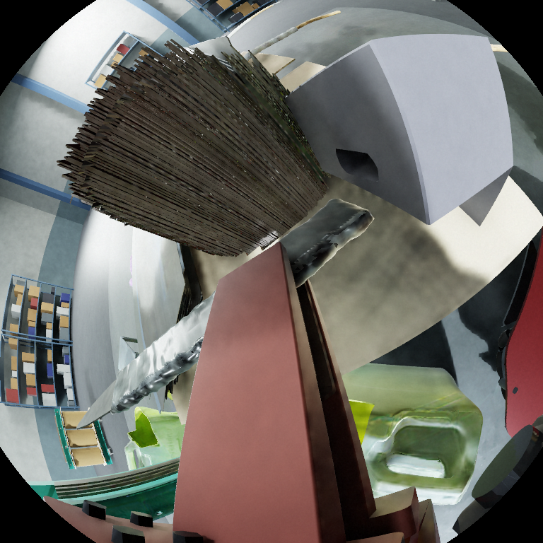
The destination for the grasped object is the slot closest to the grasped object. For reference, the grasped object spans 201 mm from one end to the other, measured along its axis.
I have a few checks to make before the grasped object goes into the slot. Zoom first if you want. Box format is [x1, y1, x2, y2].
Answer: [160, 120, 420, 380]
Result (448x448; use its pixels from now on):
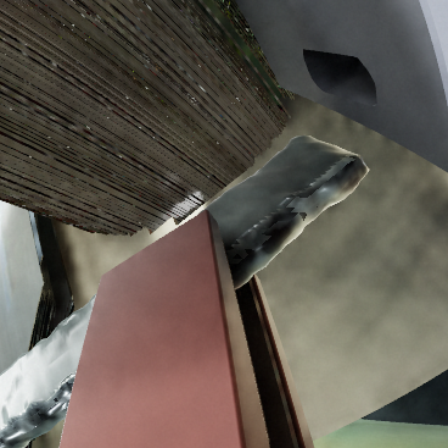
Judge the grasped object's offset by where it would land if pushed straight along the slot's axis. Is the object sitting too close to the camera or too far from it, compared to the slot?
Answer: Too far
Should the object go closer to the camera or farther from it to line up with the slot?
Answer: Closer
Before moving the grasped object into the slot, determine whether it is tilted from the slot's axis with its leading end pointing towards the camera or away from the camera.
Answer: away
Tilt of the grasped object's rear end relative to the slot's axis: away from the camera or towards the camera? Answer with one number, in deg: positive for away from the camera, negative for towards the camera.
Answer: -7.1
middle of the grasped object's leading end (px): (336, 151)
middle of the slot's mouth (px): (336, 76)
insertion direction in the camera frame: [0.86, -0.49, -0.17]
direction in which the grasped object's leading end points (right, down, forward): [0.79, -0.62, -0.06]
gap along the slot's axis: 3.2 mm
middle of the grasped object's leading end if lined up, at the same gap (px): (321, 84)
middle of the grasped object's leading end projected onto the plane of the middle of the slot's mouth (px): (349, 143)
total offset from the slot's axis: 16.8 mm
